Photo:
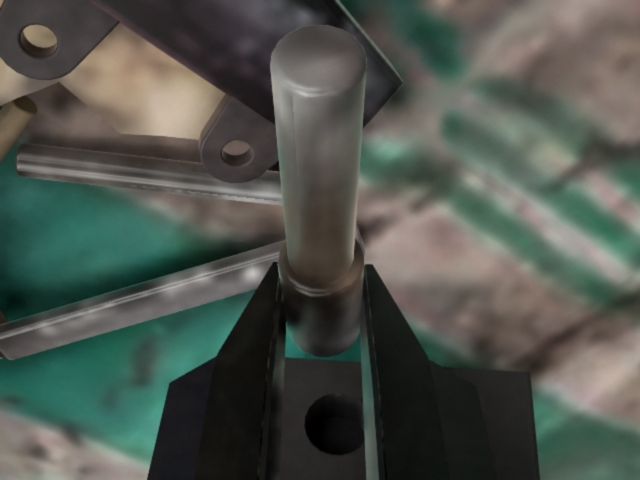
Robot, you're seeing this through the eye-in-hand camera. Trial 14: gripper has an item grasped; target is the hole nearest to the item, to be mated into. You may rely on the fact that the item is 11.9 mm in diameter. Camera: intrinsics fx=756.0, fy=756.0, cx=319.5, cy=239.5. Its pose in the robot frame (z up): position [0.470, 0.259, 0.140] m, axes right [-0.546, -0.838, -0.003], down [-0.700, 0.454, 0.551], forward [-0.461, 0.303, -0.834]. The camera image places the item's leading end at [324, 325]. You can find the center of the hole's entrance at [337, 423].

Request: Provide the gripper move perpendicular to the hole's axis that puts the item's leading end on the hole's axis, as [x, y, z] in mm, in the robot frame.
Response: [-1.7, -1.3, 2.1]
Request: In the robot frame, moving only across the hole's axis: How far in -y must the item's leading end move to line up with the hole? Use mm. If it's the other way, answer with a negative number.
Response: 1
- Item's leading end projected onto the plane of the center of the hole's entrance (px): [327, 412]
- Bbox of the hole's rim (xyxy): [304, 393, 370, 455]
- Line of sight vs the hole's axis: 22.8°
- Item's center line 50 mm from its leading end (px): [313, 132]
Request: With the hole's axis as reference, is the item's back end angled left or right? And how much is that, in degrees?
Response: Left, 0.4°
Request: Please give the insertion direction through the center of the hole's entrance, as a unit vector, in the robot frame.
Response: [-0.80, 0.49, -0.34]
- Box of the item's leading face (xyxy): [287, 292, 361, 359]
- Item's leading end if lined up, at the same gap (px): [336, 337]
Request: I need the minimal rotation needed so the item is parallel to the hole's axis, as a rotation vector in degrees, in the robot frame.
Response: [3, 5, 0]
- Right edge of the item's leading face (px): [361, 324]
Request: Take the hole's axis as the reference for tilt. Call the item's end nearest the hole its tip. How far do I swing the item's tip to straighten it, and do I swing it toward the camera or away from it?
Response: 6.1°, toward the camera
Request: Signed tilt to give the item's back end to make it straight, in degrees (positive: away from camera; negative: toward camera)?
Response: +6.1°
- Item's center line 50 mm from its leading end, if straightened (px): [316, 95]
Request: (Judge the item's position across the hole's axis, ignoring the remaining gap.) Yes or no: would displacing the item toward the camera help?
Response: Yes
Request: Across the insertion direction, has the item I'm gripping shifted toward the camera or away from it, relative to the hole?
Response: It has shifted away from the camera.
